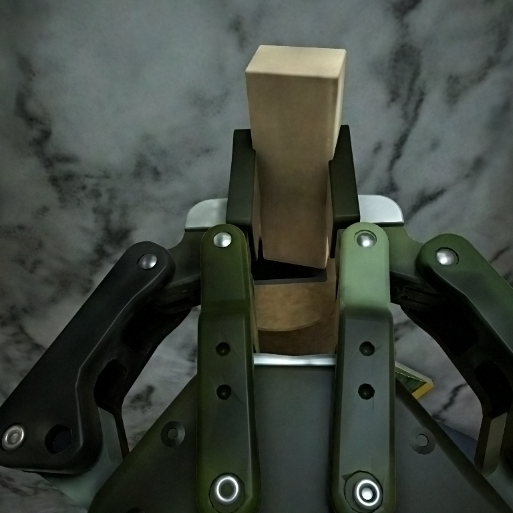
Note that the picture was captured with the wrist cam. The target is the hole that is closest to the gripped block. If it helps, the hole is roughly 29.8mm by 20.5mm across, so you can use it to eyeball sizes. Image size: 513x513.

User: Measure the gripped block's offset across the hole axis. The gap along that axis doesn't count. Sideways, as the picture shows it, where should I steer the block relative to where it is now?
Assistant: Further left

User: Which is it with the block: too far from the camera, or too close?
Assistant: Too far from the camera, 1.3 mm.

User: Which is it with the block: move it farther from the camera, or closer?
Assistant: Move it closer to the camera, 1.3 mm.

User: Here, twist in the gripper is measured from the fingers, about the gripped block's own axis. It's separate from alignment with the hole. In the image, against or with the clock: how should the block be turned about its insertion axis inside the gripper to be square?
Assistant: against the clock

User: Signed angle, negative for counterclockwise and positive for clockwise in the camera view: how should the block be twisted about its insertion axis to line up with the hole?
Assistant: -16°
